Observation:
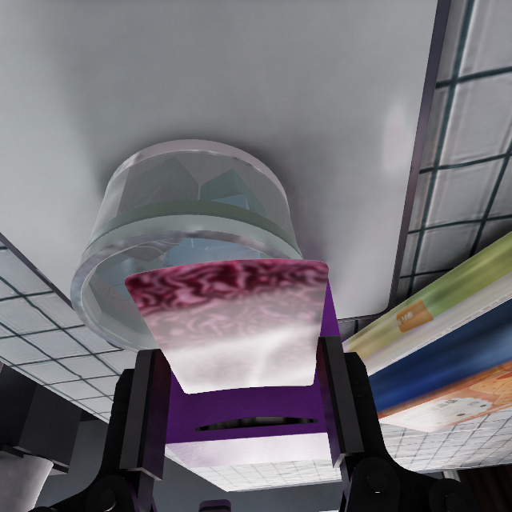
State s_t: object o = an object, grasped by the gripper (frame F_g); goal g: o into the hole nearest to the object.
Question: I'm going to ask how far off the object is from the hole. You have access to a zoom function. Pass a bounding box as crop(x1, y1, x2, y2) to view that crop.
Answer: crop(110, 222, 400, 512)
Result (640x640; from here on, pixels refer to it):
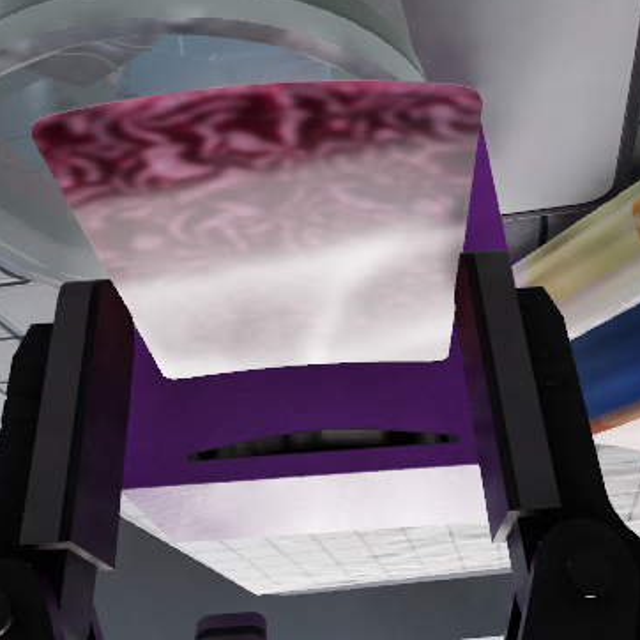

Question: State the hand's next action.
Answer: Shift the object 3 mm towards the camera. Then push it straight in.

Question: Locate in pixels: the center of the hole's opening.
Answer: (322, 440)

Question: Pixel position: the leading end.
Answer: (306, 367)

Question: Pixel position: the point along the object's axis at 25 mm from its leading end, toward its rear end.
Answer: (295, 312)

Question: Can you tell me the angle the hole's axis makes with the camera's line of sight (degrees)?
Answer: 16

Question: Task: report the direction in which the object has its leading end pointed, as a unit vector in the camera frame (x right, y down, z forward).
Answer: [0.06, 0.65, 0.76]

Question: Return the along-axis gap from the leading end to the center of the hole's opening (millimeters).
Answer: 39

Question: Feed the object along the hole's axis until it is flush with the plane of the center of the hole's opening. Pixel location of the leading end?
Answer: (320, 427)

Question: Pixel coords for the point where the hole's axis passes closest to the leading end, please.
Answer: (308, 381)

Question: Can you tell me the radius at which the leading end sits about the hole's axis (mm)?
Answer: 3
